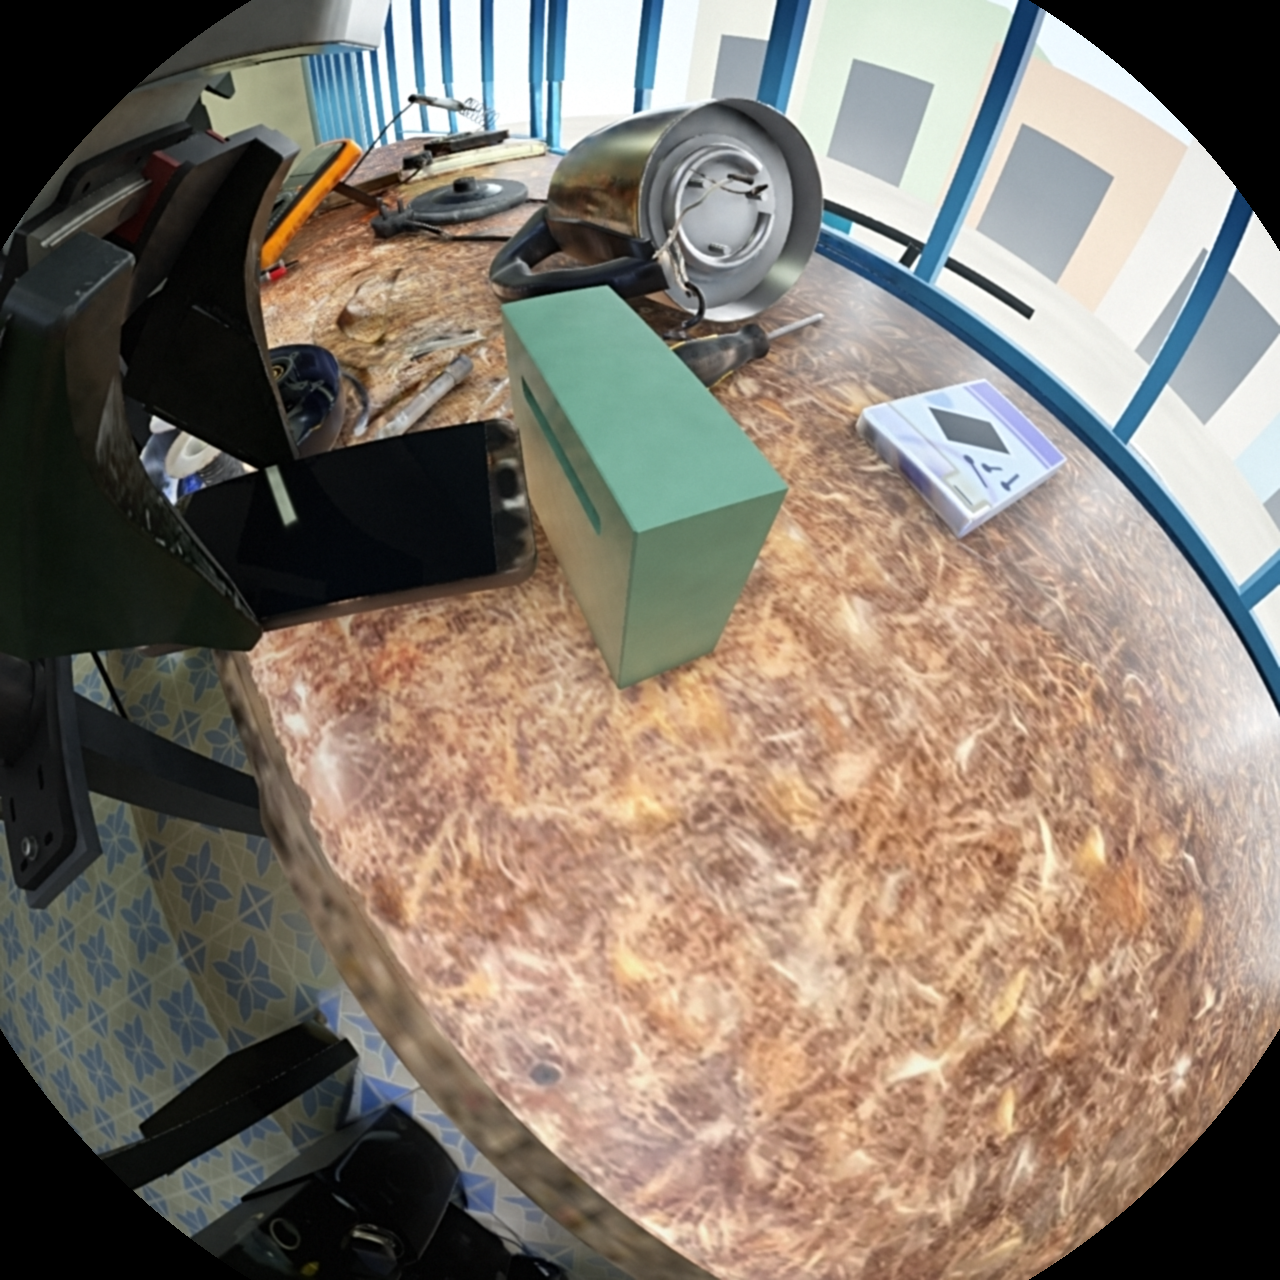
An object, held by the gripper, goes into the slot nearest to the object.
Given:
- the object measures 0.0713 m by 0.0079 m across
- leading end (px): (527, 488)
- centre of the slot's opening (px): (555, 445)
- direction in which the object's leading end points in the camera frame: [0.97, -0.16, 0.20]
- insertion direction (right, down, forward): [0.90, -0.35, 0.25]
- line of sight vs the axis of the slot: 78°
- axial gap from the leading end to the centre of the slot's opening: 10.5 mm
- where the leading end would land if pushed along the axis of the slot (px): (557, 479)
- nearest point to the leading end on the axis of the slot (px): (522, 454)
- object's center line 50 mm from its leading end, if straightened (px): (381, 540)
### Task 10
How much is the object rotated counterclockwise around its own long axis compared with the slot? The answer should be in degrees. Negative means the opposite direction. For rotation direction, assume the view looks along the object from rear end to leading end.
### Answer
+1
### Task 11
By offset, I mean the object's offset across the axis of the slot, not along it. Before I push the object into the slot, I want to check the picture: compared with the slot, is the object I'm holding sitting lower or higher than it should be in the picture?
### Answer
lower
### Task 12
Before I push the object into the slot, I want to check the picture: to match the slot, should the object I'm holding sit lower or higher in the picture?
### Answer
higher
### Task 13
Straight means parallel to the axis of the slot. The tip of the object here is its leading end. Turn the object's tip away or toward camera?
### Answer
away
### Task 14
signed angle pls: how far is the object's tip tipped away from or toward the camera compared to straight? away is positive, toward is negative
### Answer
-7°
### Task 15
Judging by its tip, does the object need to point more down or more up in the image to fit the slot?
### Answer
up
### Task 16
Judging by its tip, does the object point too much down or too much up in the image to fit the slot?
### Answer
down
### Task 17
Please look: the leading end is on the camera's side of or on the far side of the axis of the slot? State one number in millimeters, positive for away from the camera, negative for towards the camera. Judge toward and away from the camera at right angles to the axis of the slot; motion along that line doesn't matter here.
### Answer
+10.6
